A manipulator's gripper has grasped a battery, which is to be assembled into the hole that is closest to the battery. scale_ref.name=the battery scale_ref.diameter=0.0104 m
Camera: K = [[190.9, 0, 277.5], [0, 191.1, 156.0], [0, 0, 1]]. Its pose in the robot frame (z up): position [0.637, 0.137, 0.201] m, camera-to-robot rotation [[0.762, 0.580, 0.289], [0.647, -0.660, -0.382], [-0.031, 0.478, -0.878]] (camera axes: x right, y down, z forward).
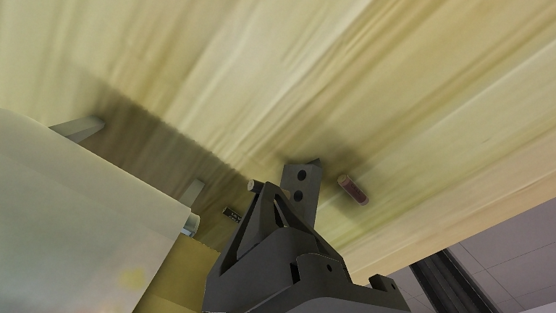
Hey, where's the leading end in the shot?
[286, 196]
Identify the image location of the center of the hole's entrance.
[298, 196]
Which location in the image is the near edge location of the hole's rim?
[302, 197]
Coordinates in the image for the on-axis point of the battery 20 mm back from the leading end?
[271, 191]
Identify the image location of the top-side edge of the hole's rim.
[299, 190]
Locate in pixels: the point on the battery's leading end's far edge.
[283, 195]
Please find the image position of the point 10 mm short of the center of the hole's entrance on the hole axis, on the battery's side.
[291, 194]
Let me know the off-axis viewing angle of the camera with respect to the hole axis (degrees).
40.7
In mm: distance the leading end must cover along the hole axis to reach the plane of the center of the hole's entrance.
15.3 mm
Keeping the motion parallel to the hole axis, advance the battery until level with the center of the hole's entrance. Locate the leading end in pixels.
[297, 199]
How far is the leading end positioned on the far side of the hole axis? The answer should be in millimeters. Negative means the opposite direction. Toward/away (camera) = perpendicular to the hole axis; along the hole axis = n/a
0.3
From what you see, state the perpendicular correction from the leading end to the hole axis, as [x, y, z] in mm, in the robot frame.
[-0.8, 2.5, -1.7]
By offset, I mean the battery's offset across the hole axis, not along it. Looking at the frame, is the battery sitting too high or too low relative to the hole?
Too low
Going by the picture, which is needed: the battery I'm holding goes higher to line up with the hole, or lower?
higher
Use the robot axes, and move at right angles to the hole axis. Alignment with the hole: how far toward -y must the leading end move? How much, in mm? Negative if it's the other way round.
-2.5
